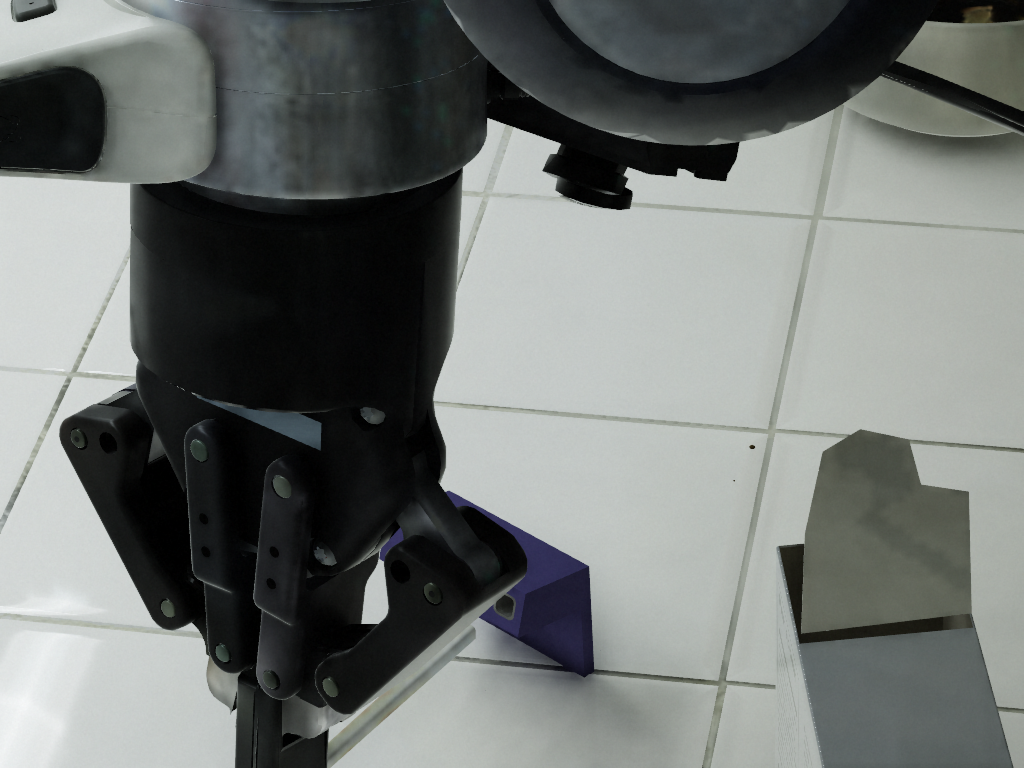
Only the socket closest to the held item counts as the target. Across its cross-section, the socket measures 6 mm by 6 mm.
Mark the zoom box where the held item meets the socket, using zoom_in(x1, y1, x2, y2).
zoom_in(370, 550, 520, 700)
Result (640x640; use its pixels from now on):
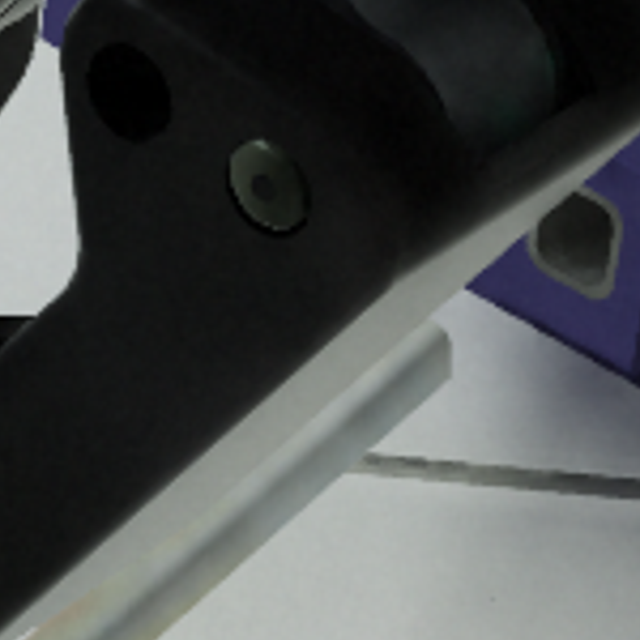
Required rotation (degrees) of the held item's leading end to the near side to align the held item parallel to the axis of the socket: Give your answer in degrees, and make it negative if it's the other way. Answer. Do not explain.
-7
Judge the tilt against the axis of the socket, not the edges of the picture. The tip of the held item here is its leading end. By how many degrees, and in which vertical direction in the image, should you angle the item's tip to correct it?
15° down
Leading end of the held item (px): (420, 343)
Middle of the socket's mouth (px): (574, 235)
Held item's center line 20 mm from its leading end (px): (224, 519)
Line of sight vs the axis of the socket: 45°
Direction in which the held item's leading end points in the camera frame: [0.60, -0.50, 0.63]
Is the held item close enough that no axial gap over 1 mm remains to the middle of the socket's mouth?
No
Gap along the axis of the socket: 16 mm
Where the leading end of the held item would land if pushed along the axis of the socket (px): (588, 269)
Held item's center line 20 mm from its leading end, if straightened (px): (207, 437)
